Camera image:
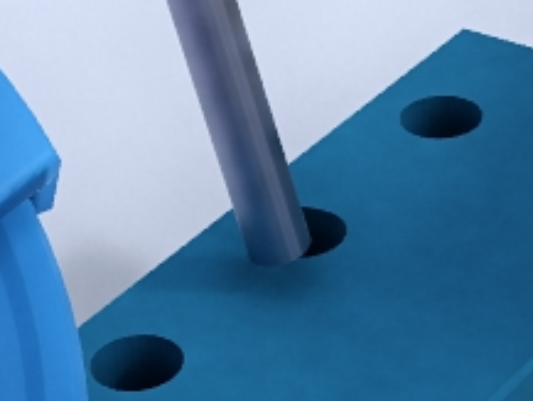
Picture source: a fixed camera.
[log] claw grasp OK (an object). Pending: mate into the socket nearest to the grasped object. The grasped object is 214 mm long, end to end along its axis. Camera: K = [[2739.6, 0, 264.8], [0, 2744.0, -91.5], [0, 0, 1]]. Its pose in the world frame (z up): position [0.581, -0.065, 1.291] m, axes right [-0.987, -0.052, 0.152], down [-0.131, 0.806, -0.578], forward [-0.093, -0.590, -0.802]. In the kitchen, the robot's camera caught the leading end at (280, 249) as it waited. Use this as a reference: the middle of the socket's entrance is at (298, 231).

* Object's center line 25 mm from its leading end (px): (215, 17)
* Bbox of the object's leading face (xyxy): [248, 231, 311, 268]
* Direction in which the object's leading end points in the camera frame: [0.23, 0.88, 0.42]
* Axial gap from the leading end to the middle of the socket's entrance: 3.1 mm
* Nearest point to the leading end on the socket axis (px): (296, 204)
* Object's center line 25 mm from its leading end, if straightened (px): (259, 13)
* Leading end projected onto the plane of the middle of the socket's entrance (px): (282, 277)
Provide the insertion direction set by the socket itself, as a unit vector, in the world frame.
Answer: [-0.23, 0.45, -0.86]
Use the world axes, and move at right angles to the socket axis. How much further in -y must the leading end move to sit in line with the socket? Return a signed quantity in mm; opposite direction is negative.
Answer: 6.9
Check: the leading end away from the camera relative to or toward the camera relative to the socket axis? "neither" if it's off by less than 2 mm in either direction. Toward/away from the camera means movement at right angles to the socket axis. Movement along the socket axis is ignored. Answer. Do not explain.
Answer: Toward
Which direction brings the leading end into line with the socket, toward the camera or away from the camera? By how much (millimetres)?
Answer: Away, 7.5 mm
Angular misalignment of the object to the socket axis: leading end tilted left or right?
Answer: Right
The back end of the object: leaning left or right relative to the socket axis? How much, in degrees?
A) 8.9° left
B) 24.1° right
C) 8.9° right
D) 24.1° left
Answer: A
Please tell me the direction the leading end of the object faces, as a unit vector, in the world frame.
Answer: [-0.38, 0.45, -0.81]
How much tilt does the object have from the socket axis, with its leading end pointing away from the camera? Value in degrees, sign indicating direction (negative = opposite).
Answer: -1.2
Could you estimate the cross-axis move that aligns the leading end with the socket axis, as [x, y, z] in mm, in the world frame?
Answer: [-1.7, -6.9, -3.2]
